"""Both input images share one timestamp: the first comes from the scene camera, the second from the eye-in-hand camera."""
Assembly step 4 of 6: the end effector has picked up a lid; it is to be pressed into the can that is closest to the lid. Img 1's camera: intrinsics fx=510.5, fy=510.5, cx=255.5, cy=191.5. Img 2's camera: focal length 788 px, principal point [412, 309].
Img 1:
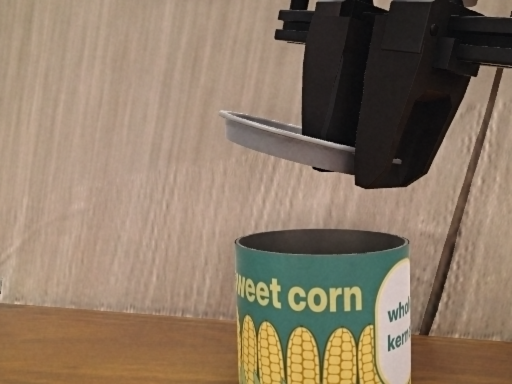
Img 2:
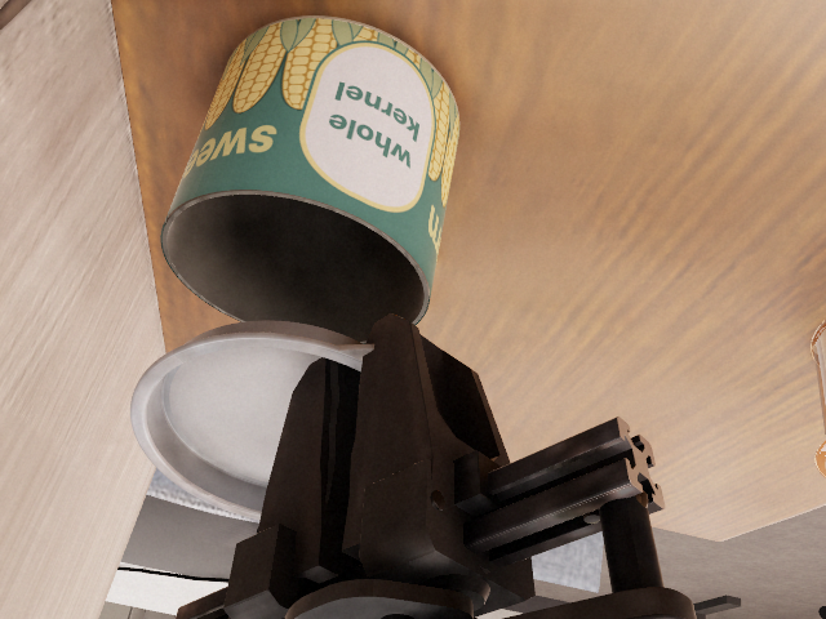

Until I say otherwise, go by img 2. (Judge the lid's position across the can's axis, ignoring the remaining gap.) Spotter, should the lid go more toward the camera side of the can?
Yes
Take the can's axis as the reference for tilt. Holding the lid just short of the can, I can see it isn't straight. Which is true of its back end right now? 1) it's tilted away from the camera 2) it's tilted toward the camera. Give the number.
2
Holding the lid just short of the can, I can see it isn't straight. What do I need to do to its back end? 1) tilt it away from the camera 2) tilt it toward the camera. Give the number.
1
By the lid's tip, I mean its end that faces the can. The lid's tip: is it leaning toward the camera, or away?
away
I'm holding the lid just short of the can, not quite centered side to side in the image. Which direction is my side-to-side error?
Rightward.
